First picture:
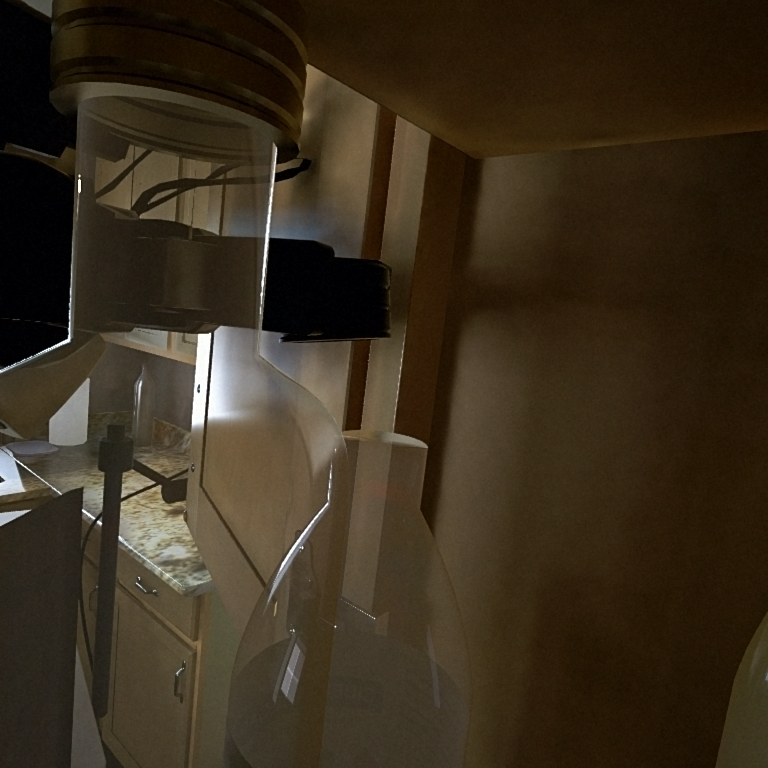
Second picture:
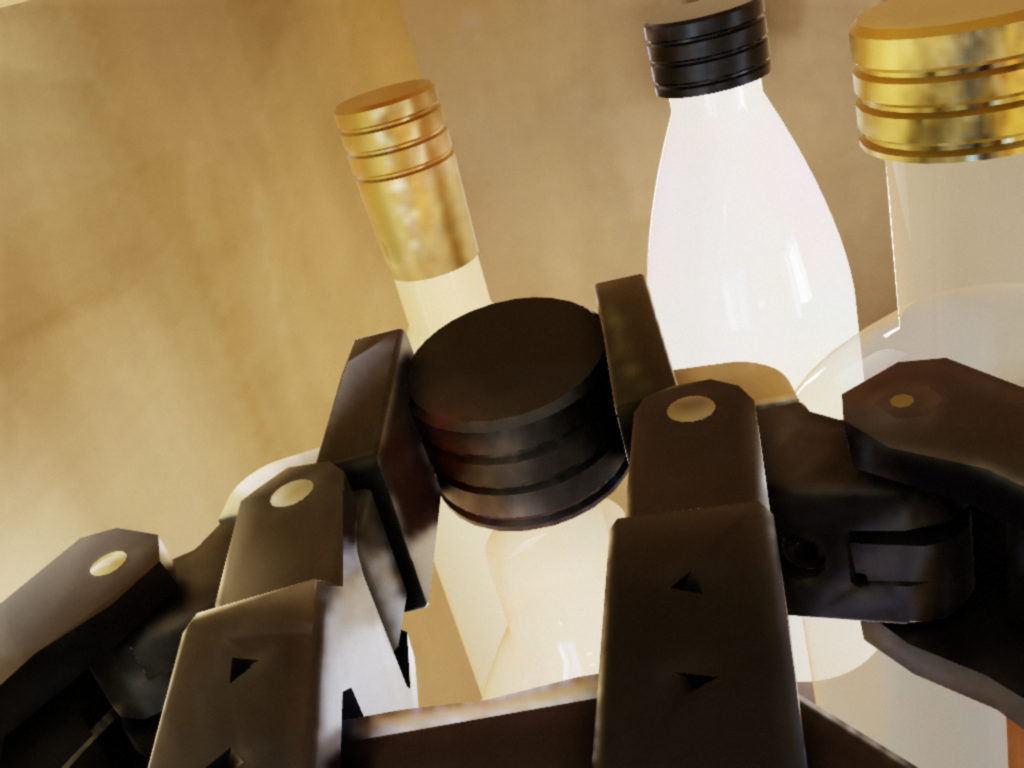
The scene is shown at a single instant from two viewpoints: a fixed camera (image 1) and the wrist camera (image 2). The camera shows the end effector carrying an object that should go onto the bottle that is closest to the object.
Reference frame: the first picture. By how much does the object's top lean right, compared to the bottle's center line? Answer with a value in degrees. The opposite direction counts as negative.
-9

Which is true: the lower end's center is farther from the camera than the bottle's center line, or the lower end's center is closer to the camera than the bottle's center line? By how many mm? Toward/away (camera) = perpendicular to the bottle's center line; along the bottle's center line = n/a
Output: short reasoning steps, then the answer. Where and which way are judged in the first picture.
The first picture: lower end at x=336, y=341, bottle at x=380, y=441
The second picture: lower end at x=535, y=457, bottle at x=555, y=535
Let g be the gap along the axis, d the offset away from the first picture's camera, and s the offset to the right in the first picture
s ≈ -14.7 mm
In the first picture it looks 25.0 mm out along the axis: 0.97 g + 0.23 d + 0.01 s = 25.0
In the second picture it looks 0.3 mm across the axis (right is positive): -0.95 d - 0.31 s = 0.3
Solving: g = 24.9 mm, d = 4.5 mm
Answer: farther, 4.5 mm

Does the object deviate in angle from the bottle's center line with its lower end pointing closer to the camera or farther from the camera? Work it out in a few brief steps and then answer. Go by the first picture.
If it were straight, the object would be seen about 87° from end-on
It's seen about 91° from end-on
Its top leans 91 - 87 = 4° farther from the camera, so its lower end points closer to the camera
Answer: closer
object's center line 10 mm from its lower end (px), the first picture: x=334, y=303
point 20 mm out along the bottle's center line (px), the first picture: x=389, y=366
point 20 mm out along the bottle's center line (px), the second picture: x=527, y=436
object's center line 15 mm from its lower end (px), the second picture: x=511, y=377
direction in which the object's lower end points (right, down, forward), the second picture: [0.24, 0.78, 0.58]
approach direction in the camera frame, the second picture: [0.25, 0.87, 0.43]
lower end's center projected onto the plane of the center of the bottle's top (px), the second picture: x=572, y=589
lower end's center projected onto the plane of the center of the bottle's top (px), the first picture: x=326, y=431
